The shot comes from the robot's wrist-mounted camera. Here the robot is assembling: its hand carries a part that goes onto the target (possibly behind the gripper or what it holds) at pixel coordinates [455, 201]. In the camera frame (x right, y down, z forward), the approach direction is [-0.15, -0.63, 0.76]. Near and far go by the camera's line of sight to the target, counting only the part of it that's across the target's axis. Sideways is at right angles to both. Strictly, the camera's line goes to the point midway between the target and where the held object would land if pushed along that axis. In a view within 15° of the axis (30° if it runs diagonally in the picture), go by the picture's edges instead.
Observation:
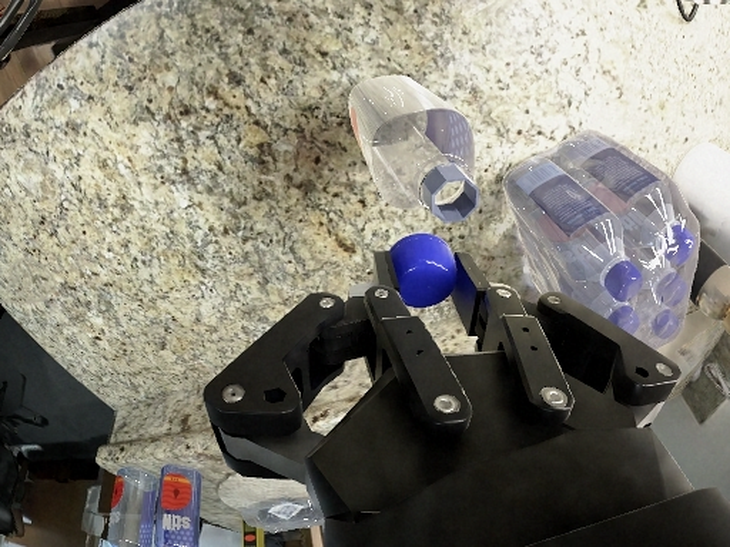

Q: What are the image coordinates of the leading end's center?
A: (418, 258)
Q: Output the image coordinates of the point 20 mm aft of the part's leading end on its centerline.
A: (424, 287)
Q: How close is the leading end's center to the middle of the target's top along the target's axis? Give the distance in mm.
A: 18 mm
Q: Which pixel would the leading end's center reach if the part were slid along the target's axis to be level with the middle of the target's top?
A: (409, 237)
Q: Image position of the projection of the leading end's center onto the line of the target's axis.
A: (468, 220)
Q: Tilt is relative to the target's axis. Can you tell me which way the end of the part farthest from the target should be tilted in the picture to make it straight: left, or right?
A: Right
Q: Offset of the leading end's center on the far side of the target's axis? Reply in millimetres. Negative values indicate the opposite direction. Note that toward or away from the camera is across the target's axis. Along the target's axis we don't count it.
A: 5
